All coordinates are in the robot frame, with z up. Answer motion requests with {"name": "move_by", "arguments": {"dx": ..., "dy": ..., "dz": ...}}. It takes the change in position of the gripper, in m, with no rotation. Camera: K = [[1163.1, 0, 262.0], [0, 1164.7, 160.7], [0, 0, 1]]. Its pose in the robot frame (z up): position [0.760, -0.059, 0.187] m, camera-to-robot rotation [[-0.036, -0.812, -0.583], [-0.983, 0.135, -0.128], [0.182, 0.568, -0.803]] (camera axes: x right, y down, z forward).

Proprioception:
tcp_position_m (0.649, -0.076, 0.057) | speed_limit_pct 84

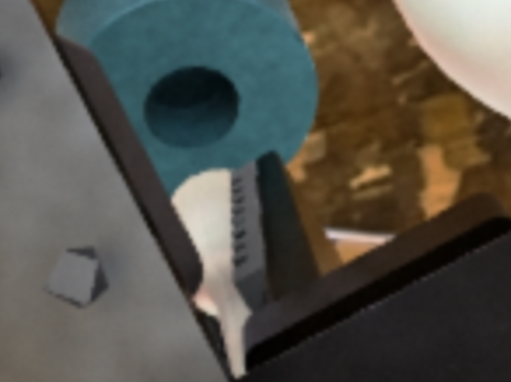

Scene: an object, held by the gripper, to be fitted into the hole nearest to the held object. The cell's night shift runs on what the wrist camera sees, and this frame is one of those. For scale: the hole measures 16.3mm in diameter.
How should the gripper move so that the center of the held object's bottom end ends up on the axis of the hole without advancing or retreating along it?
{"name": "move_by", "arguments": {"dx": -0.001, "dy": 0.000, "dz": 0.000}}
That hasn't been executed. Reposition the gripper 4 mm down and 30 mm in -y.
{"name": "move_by", "arguments": {"dx": 0.000, "dy": -0.030, "dz": -0.004}}
